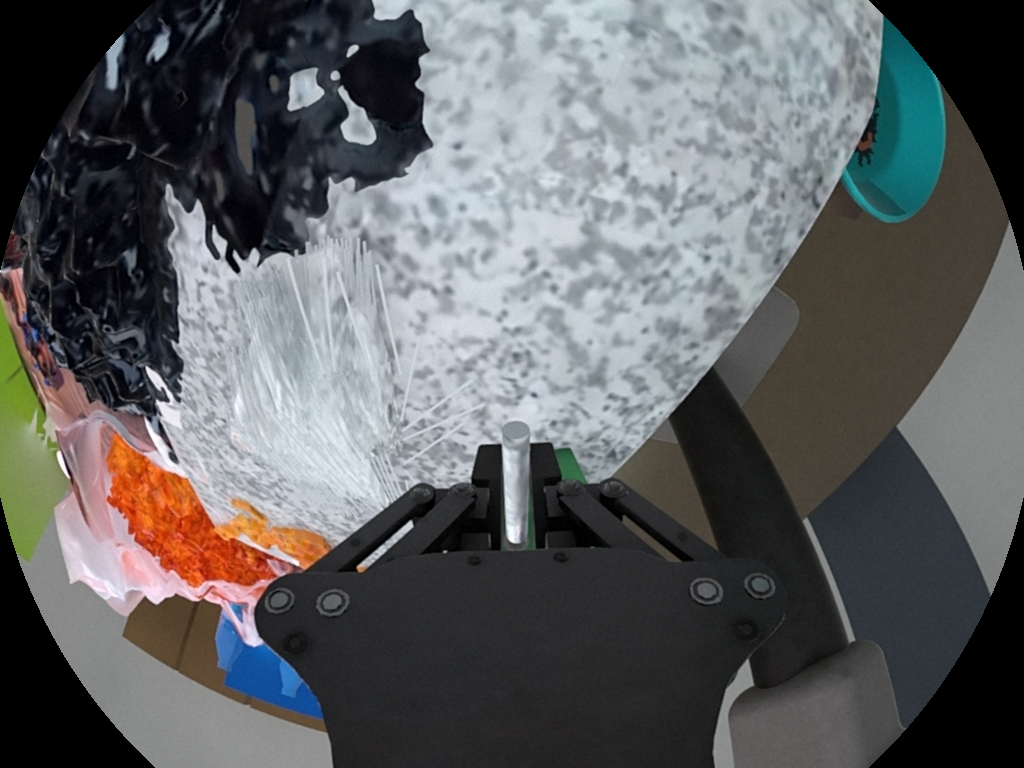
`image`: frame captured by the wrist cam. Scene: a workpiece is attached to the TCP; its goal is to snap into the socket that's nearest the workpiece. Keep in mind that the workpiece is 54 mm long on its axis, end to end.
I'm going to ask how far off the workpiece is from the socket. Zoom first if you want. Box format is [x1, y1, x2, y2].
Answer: [460, 470, 570, 580]
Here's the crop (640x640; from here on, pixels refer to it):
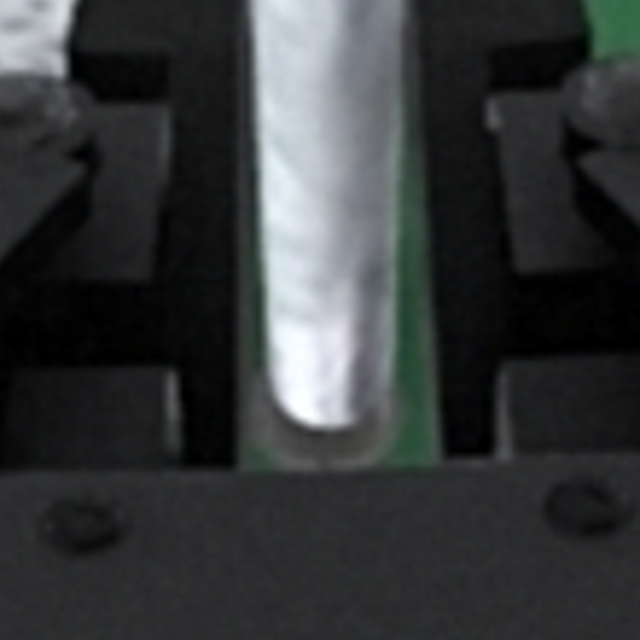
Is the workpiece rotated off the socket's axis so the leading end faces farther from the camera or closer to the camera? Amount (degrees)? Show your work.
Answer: If it were straight, the workpiece would be seen about 28° from end-on
It's seen about 32° from end-on
Its rear end leans 32 - 28 = 4° farther from the camera, so its leading end points closer to the camera
So: closer, 4°
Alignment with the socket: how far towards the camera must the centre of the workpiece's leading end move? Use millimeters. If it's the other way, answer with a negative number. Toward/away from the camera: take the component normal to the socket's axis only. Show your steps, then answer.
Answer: Leading end at (331, 376), socket at (325, 408)
Gap along the axis ≈ 9.0 mm
Pushed straight in, it lands at (332, 434)
Its miss has a component of 26.1 px closer to the camera
Scale that way ≈ 12.4 px/mm
Offset = 26.1 / 12.4 = 2.1 mm
So: -2.1
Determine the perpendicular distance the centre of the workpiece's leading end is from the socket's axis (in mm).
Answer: 2.1 mm
